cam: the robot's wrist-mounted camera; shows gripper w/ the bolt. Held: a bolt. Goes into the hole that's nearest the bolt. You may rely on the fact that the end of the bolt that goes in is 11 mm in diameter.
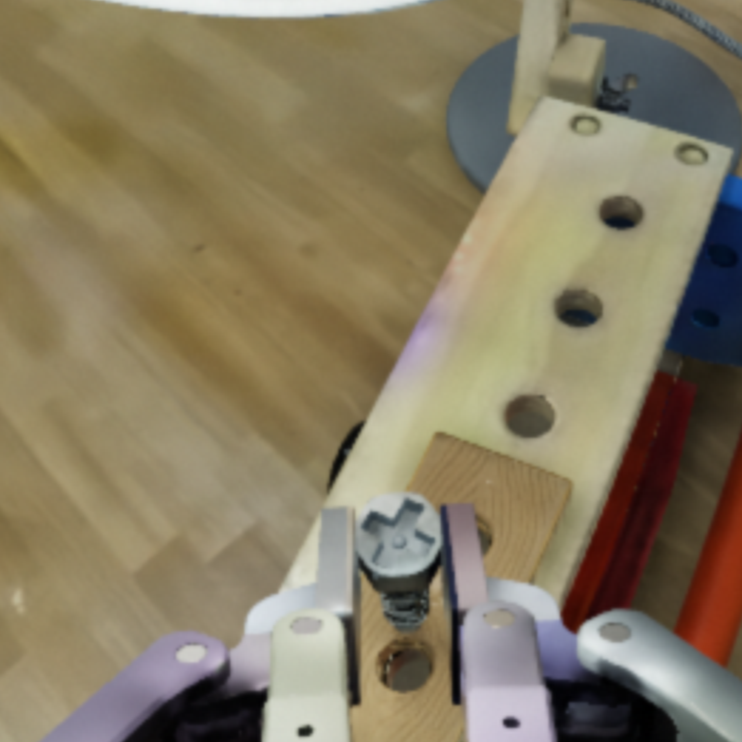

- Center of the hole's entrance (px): (403, 665)
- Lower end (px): (407, 618)
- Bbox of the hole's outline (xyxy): [376, 639, 431, 692]
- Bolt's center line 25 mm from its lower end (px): (403, 580)
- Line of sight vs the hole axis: 17°
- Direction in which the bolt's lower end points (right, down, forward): [0.06, 0.40, 0.92]
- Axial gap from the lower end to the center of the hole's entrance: 3 mm
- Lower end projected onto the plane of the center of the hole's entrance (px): (408, 622)
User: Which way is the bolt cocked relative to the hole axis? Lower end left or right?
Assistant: Left
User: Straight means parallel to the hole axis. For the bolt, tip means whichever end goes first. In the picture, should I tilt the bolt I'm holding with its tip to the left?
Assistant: No
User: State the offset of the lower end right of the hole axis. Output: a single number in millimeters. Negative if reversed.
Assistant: 5
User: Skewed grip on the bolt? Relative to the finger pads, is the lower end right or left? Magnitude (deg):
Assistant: Right, 1°
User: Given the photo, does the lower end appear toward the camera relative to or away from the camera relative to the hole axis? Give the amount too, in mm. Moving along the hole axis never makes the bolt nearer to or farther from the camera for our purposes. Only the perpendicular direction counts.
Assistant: Away, 10 mm
